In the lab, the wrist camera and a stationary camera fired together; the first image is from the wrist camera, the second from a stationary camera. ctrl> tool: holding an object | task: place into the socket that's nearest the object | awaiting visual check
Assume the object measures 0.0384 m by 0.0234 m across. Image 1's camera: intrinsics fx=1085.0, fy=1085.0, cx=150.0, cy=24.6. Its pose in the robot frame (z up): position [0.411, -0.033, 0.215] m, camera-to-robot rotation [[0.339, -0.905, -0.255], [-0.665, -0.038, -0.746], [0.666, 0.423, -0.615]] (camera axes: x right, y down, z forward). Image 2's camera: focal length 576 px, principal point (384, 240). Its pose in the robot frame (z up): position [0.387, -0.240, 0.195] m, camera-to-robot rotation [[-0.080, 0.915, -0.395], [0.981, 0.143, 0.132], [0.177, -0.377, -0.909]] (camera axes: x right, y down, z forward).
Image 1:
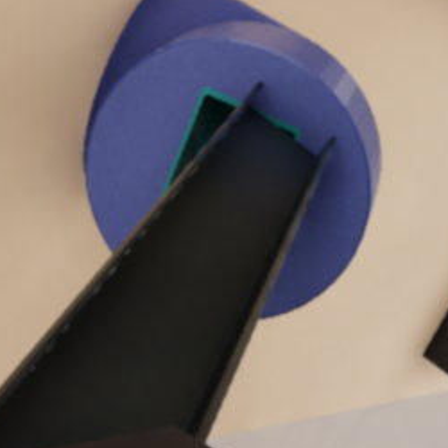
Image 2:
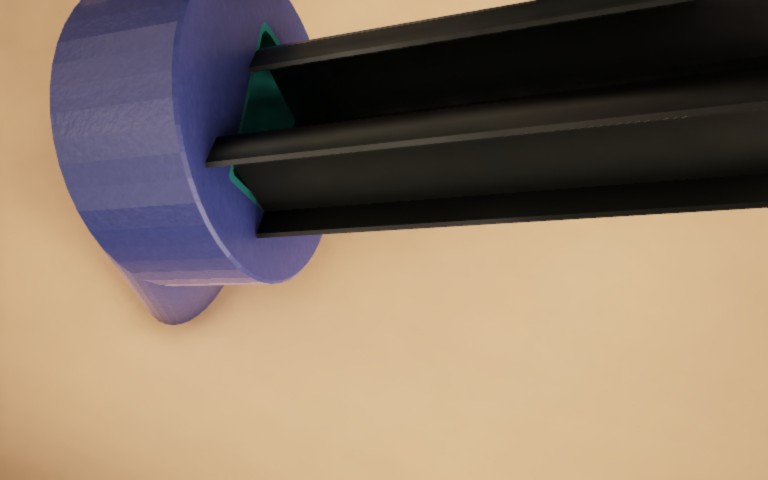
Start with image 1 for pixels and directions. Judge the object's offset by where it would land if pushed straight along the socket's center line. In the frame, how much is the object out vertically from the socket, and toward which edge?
5.0 mm, toward the top edge

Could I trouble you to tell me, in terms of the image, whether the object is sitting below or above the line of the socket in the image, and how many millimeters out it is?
Above, 5.0 mm

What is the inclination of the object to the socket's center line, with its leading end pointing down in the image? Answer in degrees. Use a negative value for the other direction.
0

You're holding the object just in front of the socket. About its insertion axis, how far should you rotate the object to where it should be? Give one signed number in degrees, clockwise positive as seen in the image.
-14°

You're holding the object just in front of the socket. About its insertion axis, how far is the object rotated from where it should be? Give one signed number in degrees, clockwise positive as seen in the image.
+14°

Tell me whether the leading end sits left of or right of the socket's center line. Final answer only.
right

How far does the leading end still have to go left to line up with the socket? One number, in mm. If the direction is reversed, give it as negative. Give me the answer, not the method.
8.3
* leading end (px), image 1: (254, 167)
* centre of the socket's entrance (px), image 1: (221, 182)
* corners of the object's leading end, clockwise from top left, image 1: (260, 79), (338, 137), (248, 252), (174, 195)
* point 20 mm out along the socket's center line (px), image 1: (202, 207)
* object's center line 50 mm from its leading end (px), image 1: (209, 237)
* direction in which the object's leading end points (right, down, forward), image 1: [0.28, -0.17, 0.95]
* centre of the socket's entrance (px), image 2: (274, 127)
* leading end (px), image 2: (258, 140)
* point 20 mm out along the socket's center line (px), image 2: (353, 118)
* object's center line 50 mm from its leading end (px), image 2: (483, 113)
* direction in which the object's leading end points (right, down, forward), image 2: [-0.95, 0.05, 0.31]
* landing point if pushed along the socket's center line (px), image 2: (257, 140)
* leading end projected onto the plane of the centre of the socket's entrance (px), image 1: (254, 166)

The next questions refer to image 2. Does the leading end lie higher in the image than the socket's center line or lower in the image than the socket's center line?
lower

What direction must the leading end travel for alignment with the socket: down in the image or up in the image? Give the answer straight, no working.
up
